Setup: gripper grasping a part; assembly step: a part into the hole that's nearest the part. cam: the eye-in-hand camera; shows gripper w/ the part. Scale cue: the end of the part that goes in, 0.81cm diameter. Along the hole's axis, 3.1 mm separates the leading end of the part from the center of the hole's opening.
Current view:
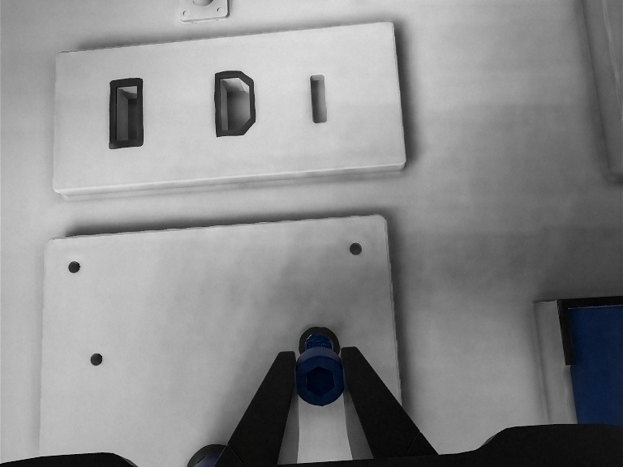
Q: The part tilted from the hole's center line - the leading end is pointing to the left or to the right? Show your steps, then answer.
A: Leading end at (317, 347)
20 mm back along its center line: (319, 370)
If it were straight, that would be at (313, 351)
The difference has a component of 5.7 px to the right
At about 3.85 px/mm, that's 5.7 / 3.85 = 1.5 mm
Its back end leans asin(1.5 / 20) = 4° that way, so its leading end points to the left
Final answer: left
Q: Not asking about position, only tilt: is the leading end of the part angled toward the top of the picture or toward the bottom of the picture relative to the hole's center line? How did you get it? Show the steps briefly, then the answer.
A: Leading end at (317, 347)
20 mm back along its center line: (319, 370)
If it were straight, that would be at (313, 351)
The difference has a component of 19.0 px toward the bottom of the picture
At about 3.95 px/mm, that's 19.0 / 3.95 = 4.8 mm
Its back end leans asin(4.8 / 20) = 14° that way, so its leading end points toward the top of the picture
Final answer: up
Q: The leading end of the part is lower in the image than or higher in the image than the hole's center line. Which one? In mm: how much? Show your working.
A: Leading end at (317, 347), hole at (319, 346)
Gap along the axis ≈ 3.1 mm
Pushed straight in, it lands at (318, 347)
Its miss has a component of 0.2 px toward the bottom of the picture
Scale that way ≈ 3.38 px/mm
Offset = 0.2 / 3.38 = 0.1 mm
Final answer: 0.1 mm lower
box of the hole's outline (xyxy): [304, 332, 333, 361]
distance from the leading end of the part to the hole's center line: 0.2 mm
